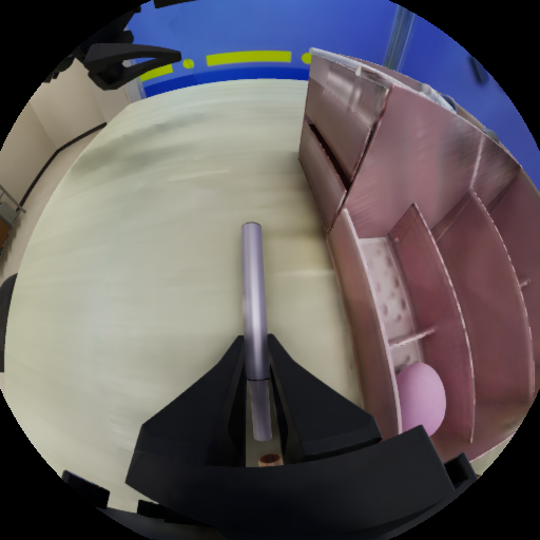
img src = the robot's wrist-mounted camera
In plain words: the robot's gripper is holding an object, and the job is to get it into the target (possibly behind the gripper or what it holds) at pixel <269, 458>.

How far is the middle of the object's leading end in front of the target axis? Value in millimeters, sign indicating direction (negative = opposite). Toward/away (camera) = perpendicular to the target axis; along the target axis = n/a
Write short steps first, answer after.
Leading end at [263, 437], target at [269, 458]
Gap along the axis ≈ 13.8 mm
Pushed straight in, it lands at [266, 456]
Its miss has a component of 2.4 px away from the viewer
Scale that way ≈ 0.74 px/mm
Offset = 2.4 / 0.74 = 3.2 mm
Final answer: -3.2
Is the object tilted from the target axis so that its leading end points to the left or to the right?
left
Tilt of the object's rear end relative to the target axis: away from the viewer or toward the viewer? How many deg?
toward, 4°
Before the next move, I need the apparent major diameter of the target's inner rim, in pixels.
20 px
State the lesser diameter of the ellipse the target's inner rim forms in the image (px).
8 px
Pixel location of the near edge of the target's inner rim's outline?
[270, 462]
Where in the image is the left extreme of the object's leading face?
[254, 437]
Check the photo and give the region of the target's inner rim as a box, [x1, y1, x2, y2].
[259, 454, 279, 462]
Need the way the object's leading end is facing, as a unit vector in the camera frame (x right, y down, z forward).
[0.07, 0.94, -0.34]
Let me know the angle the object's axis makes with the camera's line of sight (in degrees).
63°
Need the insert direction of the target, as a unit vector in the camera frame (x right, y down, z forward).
[0.14, 0.91, -0.40]
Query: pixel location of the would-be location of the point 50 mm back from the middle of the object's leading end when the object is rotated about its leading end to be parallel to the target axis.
[250, 356]
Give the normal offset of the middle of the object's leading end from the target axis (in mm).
3.7 mm
